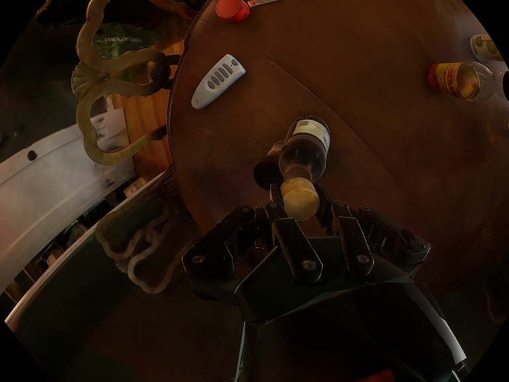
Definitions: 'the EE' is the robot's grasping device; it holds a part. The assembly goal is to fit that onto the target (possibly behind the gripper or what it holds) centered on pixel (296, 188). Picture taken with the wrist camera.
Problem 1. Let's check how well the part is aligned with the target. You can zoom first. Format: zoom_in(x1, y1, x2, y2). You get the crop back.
zoom_in(250, 140, 350, 240)
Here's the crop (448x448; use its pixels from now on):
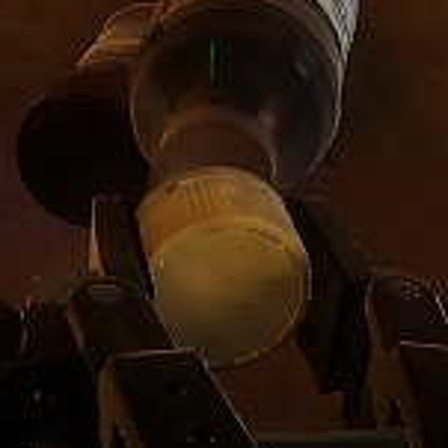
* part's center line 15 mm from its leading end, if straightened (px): [197, 289]
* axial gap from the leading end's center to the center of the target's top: 6 mm
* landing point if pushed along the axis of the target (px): [212, 230]
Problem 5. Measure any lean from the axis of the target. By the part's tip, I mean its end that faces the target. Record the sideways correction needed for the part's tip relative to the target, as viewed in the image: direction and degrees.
Right, 15°
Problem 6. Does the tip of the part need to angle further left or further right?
Further right
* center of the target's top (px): [209, 215]
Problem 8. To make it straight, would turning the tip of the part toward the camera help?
Yes
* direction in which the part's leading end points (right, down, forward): [0.04, -0.46, 0.89]
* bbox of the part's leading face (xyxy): [125, 166, 291, 318]
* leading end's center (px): [208, 245]
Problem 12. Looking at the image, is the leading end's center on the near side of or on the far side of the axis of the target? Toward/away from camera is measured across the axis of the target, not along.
far side
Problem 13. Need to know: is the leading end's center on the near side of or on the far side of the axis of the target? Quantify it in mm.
3 mm to the far side
